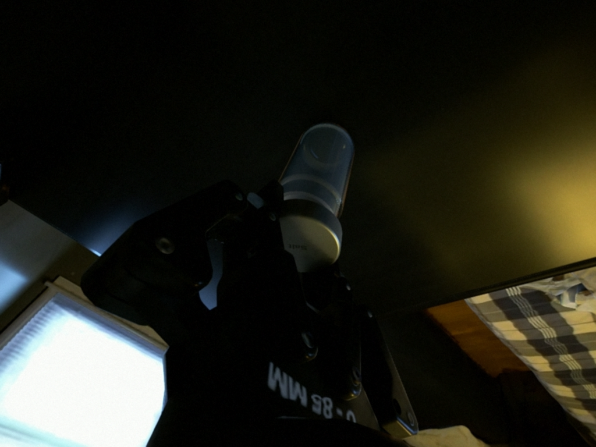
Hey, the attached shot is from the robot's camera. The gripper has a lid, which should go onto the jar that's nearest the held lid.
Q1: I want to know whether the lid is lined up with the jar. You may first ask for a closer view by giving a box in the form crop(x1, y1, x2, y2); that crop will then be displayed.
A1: crop(220, 150, 360, 290)
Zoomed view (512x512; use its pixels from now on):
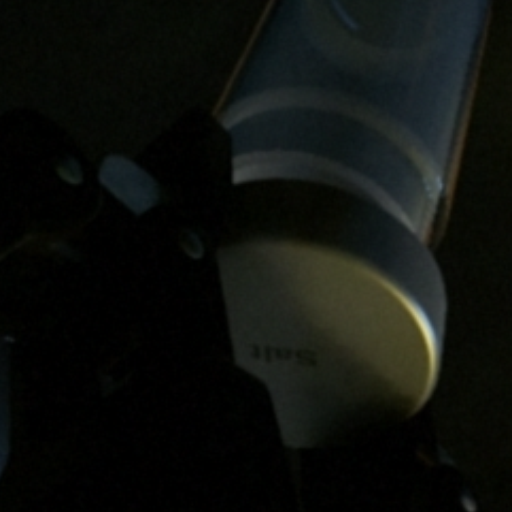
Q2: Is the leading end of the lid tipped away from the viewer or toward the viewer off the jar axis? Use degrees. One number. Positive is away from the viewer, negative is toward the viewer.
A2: 1
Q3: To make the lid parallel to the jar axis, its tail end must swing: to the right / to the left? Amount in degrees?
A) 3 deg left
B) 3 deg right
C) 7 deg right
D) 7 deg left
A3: A
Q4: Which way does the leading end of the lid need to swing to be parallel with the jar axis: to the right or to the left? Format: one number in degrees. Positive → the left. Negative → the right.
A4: -3
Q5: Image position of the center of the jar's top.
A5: (314, 206)
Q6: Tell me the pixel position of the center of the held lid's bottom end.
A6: (299, 291)
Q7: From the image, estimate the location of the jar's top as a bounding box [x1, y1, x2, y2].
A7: [195, 99, 440, 298]
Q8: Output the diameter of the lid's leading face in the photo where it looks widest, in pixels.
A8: 291
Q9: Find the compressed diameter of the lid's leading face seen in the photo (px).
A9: 206
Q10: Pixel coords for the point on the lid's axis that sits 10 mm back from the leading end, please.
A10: (287, 338)
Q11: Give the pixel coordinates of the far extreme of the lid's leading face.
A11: (268, 380)
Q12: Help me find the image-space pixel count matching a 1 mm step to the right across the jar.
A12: 6.0
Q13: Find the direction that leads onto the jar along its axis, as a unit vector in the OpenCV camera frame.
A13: [0.24, -0.67, 0.71]
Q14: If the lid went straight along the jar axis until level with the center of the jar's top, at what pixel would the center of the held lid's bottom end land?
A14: (327, 210)
